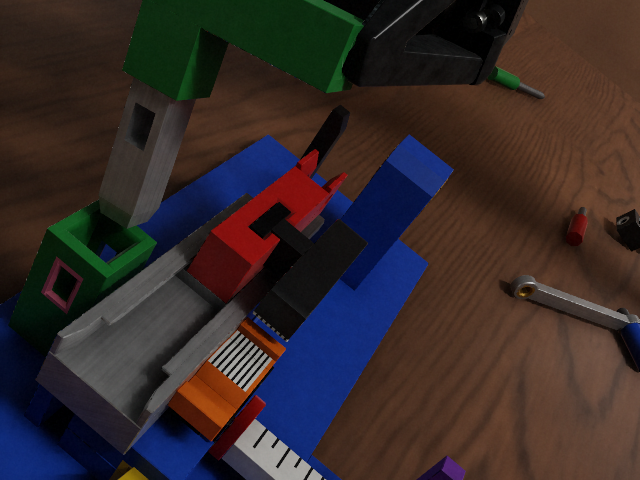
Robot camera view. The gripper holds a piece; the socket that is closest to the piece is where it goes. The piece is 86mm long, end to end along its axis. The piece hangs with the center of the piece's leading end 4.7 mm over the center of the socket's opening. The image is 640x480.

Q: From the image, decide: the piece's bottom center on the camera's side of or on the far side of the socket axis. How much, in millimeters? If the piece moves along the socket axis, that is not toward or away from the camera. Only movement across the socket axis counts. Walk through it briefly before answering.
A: Bottom at (124, 217), socket at (104, 235)
Gap along the axis ≈ 4.7 mm
Pushed straight in, it lands at (119, 227)
Its miss has a component of 13.3 px away from the camera
Scale that way ≈ 2.13 px/mm
Offset = 13.3 / 2.13 = 6.2 mm
So: far side, 6.2 mm
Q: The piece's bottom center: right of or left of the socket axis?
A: right
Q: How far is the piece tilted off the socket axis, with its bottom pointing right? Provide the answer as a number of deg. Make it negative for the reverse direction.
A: 7
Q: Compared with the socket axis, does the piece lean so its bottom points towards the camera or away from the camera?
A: towards
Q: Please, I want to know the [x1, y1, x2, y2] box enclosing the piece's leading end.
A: [98, 205, 149, 230]
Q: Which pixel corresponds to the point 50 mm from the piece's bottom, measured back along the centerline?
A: (170, 71)
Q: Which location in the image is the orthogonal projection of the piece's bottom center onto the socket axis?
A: (109, 225)
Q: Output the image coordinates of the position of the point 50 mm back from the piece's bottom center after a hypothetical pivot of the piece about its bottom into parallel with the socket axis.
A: (183, 96)
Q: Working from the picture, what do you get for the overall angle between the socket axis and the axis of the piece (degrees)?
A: 16°
